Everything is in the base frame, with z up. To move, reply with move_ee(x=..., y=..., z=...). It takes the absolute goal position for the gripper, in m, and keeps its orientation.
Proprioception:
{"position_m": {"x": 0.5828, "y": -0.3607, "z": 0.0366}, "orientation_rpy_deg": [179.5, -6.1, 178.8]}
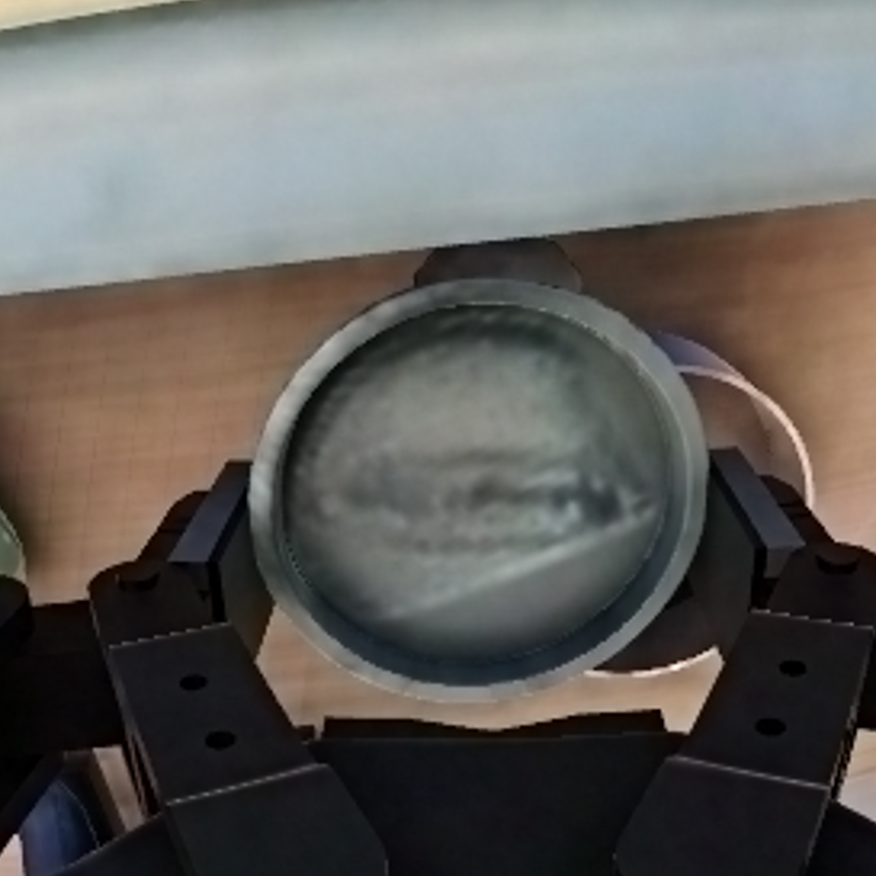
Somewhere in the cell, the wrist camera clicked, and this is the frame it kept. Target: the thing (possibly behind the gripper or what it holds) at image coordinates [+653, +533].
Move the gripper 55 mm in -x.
move_ee(x=0.5278, y=-0.3607, z=0.0366)
